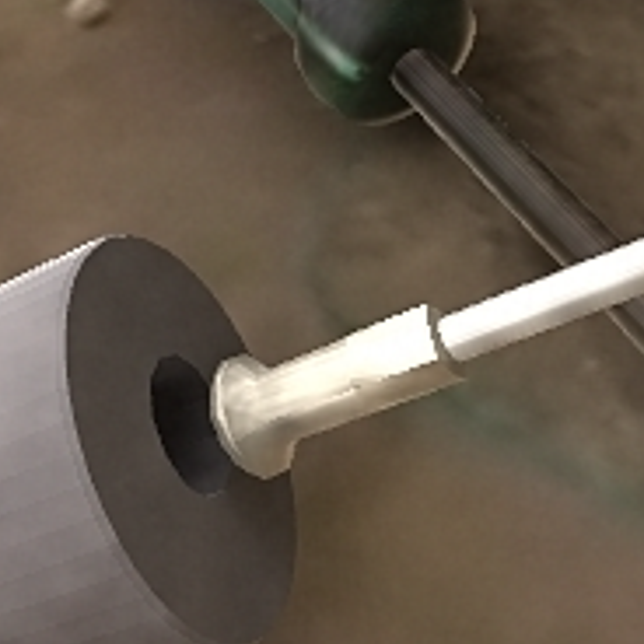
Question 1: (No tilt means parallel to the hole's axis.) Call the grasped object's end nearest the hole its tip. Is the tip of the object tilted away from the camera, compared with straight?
Yes
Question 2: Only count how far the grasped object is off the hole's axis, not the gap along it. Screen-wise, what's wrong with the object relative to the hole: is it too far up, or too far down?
It's too far down on the screen.
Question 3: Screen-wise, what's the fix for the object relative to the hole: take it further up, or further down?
Take it further up on the screen.
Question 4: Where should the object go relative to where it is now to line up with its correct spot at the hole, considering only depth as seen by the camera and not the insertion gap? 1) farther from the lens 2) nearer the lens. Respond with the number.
2
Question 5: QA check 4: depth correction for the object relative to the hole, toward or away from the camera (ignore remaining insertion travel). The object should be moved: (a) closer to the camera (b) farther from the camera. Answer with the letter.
a
